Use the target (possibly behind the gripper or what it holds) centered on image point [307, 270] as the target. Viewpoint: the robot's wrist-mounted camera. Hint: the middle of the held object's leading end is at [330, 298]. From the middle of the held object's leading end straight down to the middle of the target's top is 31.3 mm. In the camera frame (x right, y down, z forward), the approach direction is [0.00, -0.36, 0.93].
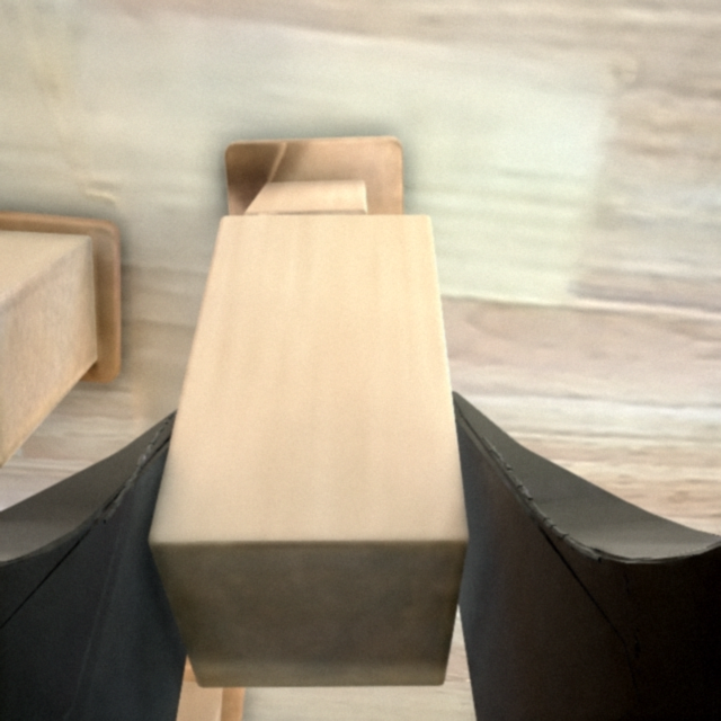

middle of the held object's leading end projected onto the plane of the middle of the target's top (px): [333, 263]
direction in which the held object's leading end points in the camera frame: [0.00, -0.69, 0.73]
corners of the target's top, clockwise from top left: [241, 211], [368, 207], [370, 326], [251, 329]

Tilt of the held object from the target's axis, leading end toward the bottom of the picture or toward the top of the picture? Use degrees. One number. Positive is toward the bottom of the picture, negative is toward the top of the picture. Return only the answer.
-22

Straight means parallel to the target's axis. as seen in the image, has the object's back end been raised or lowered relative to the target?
it's been lowered.
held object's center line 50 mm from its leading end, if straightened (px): [320, 386]
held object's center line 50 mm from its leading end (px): [322, 479]
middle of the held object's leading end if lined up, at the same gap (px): [299, 305]

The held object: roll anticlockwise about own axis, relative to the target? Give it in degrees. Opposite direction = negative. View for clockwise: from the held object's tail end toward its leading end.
-1

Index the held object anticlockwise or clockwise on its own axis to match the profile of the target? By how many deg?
anticlockwise, 1°

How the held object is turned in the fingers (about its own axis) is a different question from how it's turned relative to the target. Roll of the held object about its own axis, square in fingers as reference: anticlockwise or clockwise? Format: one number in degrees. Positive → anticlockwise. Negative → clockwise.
1

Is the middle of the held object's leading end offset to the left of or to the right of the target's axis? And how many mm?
right, 7 mm

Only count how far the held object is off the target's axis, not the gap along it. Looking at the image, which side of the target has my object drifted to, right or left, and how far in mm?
Right, 7 mm

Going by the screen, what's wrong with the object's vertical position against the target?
It's high

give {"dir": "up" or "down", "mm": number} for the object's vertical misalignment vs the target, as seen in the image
{"dir": "up", "mm": 2}

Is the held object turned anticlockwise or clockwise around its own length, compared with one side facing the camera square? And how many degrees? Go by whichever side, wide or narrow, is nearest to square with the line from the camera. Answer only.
anticlockwise, 4°
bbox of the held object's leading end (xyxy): [220, 211, 431, 371]
